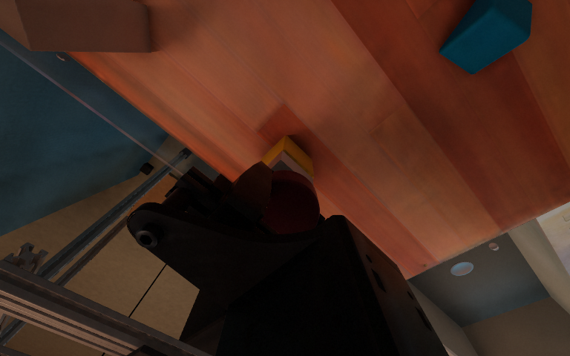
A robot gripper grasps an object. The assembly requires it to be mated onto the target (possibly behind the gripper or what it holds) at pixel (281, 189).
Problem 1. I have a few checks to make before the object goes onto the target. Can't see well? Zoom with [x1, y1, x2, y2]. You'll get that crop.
[220, 120, 370, 270]
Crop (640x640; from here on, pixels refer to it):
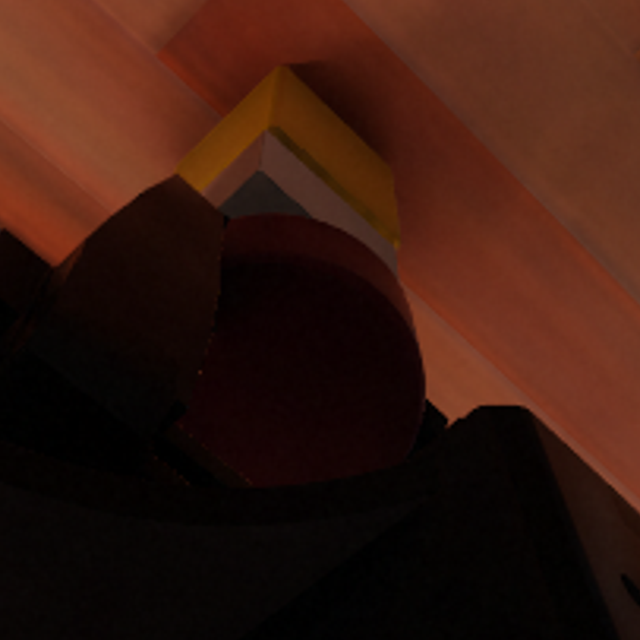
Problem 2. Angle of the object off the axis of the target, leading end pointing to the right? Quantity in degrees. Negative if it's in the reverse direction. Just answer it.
-5
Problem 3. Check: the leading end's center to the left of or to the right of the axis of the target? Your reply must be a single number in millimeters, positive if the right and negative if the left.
1.8
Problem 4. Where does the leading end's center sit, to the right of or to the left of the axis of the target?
right
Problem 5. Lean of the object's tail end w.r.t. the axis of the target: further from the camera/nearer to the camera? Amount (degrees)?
nearer, 9°
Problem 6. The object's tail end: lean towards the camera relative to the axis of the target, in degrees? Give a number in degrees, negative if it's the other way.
9
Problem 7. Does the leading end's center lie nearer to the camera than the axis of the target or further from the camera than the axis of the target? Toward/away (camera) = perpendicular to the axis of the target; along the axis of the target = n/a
further
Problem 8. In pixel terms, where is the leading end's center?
(269, 347)
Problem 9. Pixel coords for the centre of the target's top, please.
(262, 295)
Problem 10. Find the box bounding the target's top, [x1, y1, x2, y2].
[123, 166, 404, 407]
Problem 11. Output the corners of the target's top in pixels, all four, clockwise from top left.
(123, 294), (259, 166), (404, 297), (266, 407)
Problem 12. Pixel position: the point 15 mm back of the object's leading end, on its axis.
(275, 401)
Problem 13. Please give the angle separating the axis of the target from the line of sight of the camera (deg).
32°
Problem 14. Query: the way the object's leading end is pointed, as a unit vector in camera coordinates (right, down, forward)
[-0.05, -0.35, 0.93]
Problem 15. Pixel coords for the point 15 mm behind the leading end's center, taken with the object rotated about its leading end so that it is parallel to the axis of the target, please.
(262, 416)
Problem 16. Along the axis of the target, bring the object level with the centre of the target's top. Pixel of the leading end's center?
(272, 315)
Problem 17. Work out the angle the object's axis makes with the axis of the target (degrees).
10°
